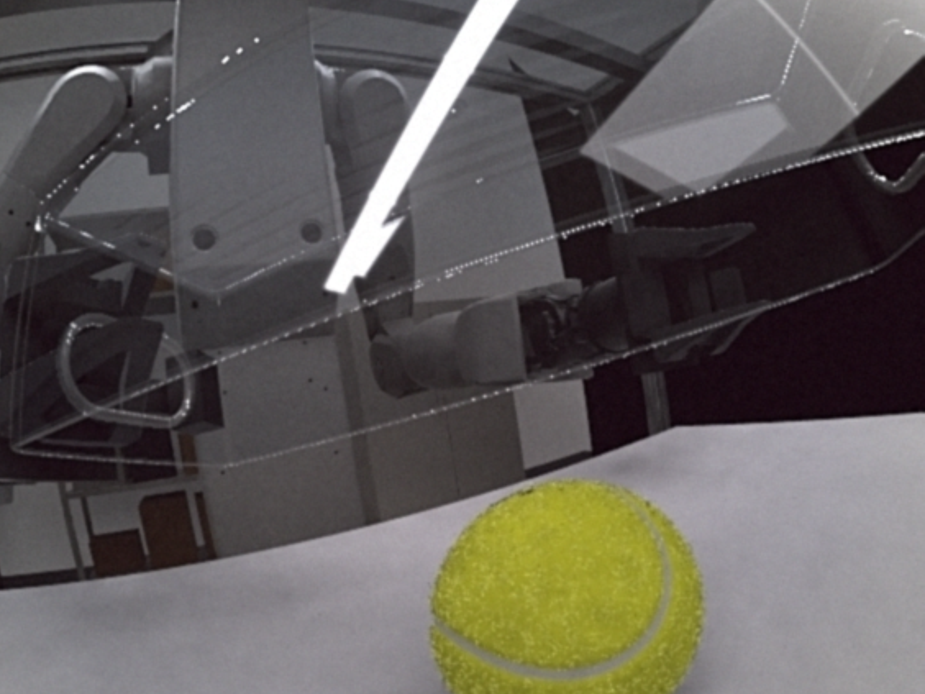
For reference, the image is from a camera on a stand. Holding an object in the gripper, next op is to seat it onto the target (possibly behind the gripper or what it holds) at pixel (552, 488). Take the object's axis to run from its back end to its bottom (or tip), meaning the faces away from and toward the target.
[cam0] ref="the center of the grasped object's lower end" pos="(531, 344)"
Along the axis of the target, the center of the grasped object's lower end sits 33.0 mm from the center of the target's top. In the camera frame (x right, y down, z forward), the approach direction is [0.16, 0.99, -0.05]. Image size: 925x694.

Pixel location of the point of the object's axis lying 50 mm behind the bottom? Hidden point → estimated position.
(472, 162)

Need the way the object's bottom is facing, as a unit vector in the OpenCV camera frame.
[0.20, 0.94, -0.28]

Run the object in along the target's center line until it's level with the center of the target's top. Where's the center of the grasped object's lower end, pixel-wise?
(553, 492)

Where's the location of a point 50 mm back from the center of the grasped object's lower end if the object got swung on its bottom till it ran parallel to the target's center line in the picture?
(487, 135)

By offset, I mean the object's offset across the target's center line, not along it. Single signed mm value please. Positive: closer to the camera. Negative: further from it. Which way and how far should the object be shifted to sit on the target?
-3.3

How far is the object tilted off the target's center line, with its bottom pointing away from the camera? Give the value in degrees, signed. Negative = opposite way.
-12

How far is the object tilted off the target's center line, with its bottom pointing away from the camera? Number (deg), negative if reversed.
-12

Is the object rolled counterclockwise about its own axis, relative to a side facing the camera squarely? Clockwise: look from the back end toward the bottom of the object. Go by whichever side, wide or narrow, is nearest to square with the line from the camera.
No

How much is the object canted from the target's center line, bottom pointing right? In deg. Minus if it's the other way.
6

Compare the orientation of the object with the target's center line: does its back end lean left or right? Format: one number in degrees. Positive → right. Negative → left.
-6
